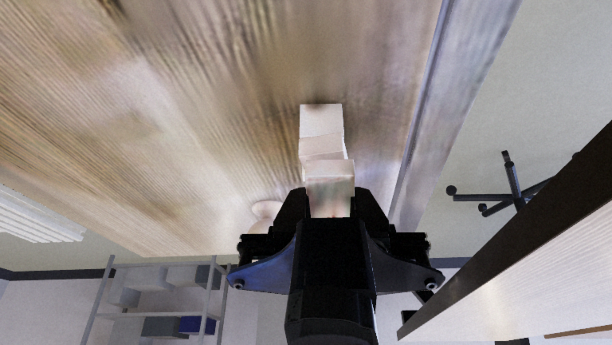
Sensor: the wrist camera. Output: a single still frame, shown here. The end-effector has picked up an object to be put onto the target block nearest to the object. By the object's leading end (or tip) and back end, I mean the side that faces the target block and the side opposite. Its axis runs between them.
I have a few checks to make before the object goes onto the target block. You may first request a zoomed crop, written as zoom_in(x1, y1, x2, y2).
zoom_in(260, 110, 380, 230)
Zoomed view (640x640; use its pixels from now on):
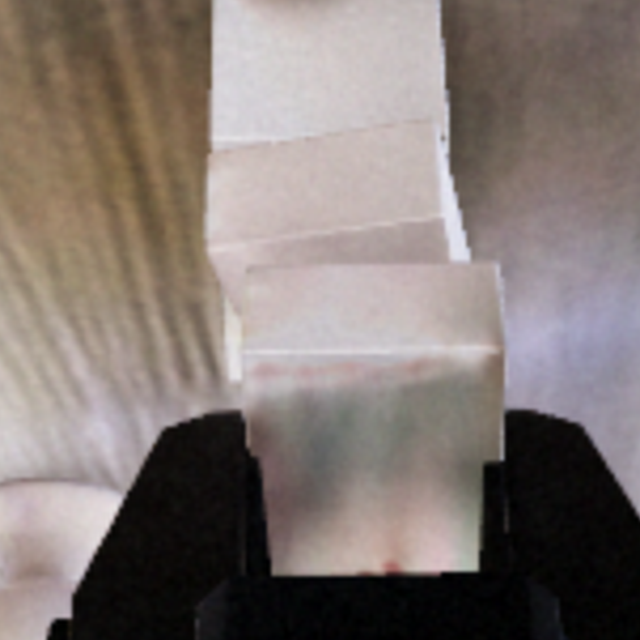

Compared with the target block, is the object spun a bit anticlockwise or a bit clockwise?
clockwise

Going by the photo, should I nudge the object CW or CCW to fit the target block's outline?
Nudge it 10° CCW.

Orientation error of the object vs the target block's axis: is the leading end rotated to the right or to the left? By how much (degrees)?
1 degree right

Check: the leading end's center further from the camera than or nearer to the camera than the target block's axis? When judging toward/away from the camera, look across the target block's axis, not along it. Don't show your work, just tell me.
Nearer

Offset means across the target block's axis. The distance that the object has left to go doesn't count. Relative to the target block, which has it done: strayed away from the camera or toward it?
toward

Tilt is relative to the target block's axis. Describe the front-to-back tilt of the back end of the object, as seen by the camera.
Leaning toward the camera

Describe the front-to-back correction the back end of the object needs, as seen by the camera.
Leaning away from the camera

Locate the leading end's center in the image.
(376, 442)

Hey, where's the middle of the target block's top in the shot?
(367, 360)

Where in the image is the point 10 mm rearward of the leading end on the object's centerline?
(377, 503)

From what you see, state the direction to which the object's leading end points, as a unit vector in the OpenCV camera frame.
[0.05, -0.68, 0.73]

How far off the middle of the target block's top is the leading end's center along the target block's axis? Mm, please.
15 mm

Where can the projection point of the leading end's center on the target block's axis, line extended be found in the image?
(371, 458)
